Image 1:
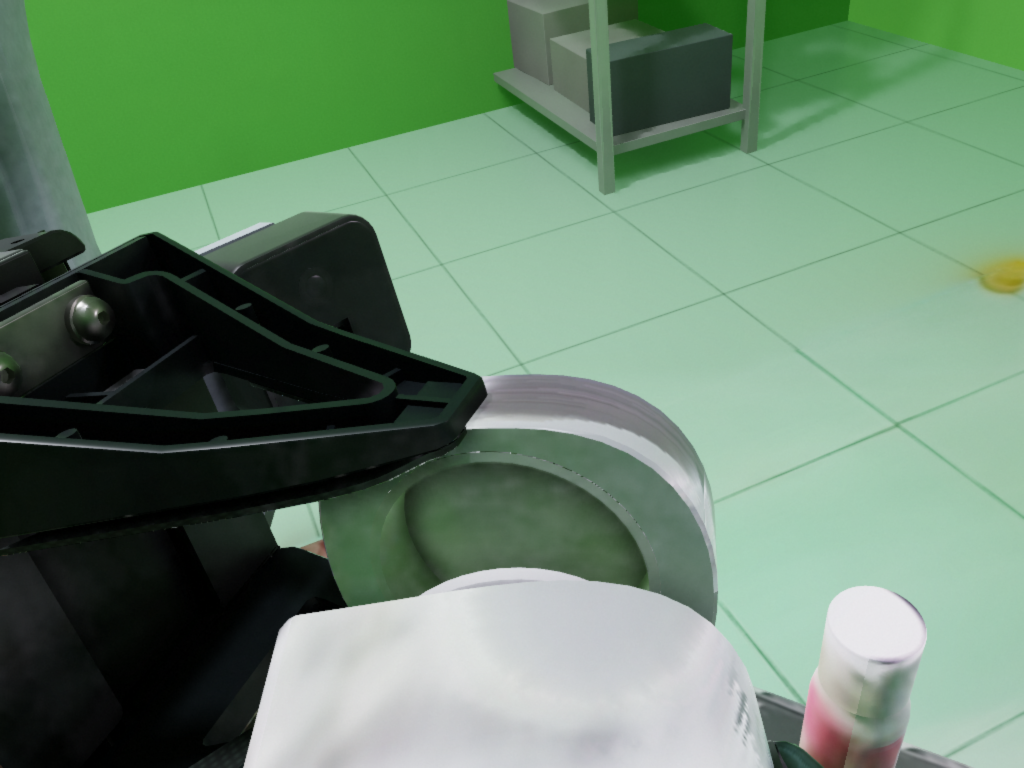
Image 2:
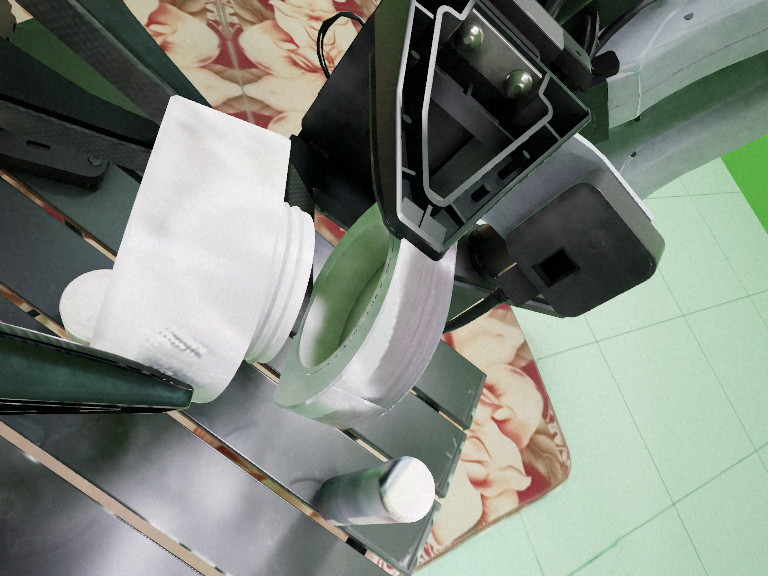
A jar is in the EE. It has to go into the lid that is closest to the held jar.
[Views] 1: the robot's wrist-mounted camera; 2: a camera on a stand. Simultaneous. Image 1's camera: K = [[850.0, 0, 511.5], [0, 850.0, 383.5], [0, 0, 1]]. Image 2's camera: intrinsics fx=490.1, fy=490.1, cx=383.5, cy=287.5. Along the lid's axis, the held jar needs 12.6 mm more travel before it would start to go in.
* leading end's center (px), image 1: (517, 673)
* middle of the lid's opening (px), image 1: (510, 577)
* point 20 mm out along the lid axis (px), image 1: (473, 692)
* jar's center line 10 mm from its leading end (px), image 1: (518, 741)
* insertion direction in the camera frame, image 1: [0.21, -0.48, 0.85]
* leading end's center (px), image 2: (281, 286)
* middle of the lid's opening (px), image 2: (340, 292)
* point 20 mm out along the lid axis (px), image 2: (264, 251)
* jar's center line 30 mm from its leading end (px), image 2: (141, 246)
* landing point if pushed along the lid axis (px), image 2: (328, 310)
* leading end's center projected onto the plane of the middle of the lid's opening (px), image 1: (536, 603)
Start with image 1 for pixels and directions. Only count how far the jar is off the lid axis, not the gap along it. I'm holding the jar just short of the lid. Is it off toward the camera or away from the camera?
It's off away from the camera.
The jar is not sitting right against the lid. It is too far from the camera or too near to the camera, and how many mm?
Too far from the camera, by 3.3 mm.
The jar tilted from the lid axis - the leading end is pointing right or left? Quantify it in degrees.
left, 12°
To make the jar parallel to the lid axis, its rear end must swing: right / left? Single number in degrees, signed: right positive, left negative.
-12
